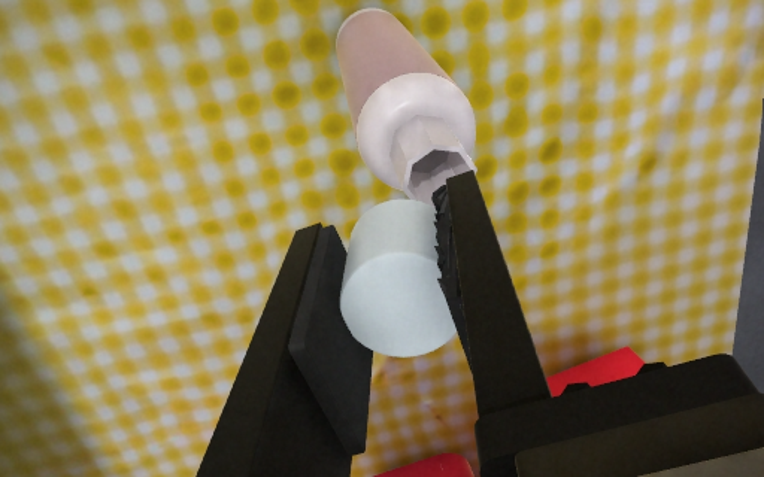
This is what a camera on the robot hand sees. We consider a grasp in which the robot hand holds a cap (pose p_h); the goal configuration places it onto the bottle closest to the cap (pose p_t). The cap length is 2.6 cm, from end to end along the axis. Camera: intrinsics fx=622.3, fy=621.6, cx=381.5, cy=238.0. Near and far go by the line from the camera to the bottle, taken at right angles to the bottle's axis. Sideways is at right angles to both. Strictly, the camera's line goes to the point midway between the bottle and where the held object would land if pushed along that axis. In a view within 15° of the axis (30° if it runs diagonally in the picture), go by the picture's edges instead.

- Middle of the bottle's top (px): (439, 178)
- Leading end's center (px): (403, 247)
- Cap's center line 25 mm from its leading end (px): (402, 306)
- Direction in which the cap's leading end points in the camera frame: [0.03, -0.47, 0.88]
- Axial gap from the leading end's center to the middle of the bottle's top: 0.0222 m
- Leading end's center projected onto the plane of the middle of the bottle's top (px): (389, 204)

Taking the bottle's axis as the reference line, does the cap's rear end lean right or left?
Left

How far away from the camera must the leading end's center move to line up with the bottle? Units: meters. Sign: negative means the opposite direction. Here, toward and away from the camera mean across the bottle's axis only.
-0.0015

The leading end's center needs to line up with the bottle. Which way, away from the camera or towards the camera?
Towards

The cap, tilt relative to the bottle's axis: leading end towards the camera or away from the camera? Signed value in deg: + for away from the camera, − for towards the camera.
+7
